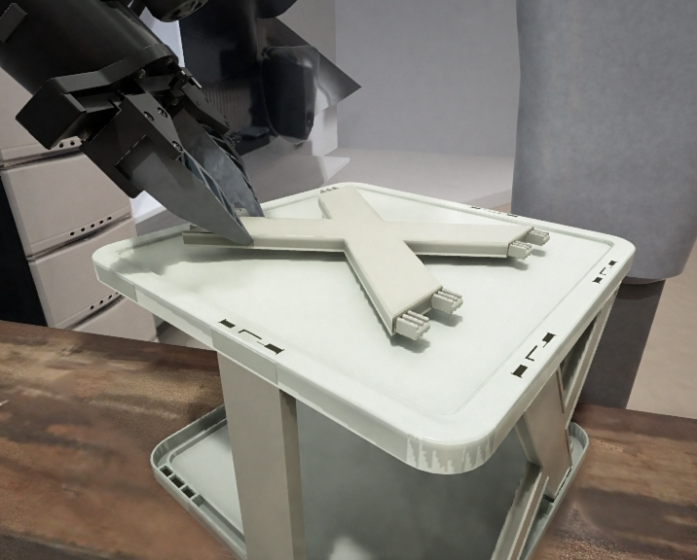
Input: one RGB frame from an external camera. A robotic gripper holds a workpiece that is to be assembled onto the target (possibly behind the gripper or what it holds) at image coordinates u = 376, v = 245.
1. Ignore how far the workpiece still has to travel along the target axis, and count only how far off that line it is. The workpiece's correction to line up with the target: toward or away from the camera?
Away
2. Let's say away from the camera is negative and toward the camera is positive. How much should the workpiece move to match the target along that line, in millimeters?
-7.5 mm
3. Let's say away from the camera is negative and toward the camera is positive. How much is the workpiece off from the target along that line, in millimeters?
+7.5 mm
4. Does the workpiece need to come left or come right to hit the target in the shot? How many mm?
Right, 6.6 mm
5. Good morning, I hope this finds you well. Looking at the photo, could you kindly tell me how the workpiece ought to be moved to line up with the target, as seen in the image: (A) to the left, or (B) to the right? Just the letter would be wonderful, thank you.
B
